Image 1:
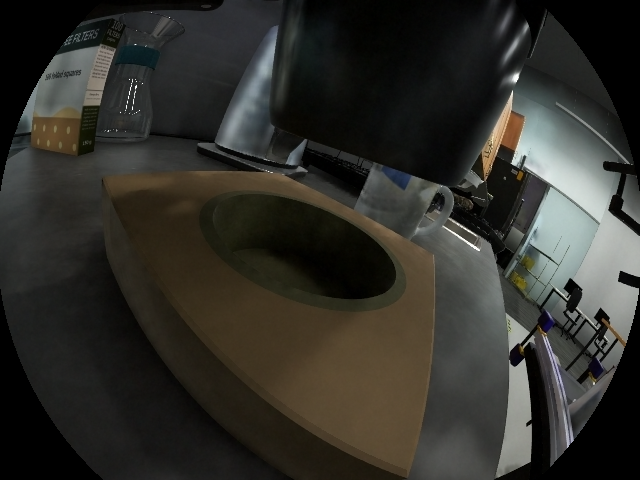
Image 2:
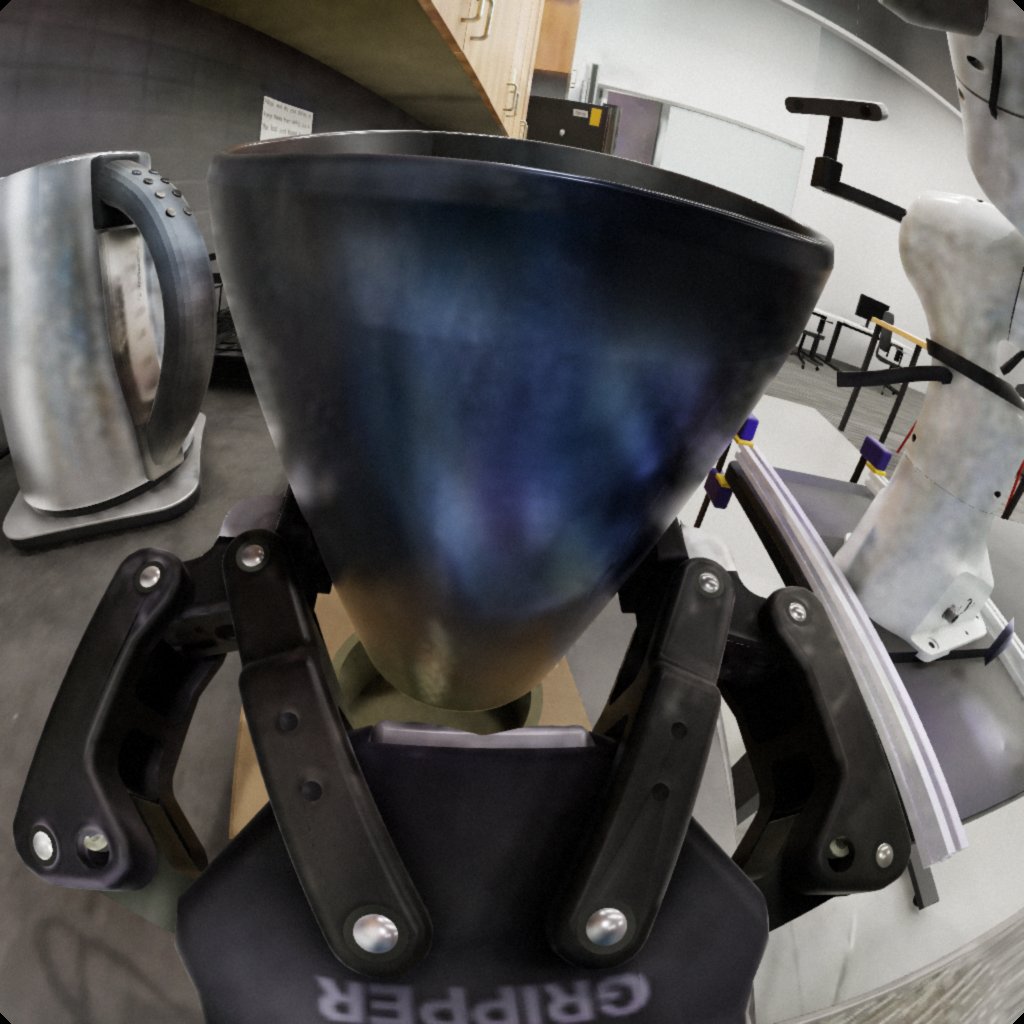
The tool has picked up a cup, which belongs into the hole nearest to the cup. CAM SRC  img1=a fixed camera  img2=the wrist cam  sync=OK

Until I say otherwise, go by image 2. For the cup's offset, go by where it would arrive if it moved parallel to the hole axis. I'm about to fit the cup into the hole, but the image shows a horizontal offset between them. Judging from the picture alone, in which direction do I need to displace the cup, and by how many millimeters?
Left, 8.0 mm.
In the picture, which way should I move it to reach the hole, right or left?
left
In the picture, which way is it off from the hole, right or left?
right
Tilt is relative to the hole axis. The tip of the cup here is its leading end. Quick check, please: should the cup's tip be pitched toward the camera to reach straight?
Yes
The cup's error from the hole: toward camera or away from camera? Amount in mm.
Toward camera, 0.9 mm.
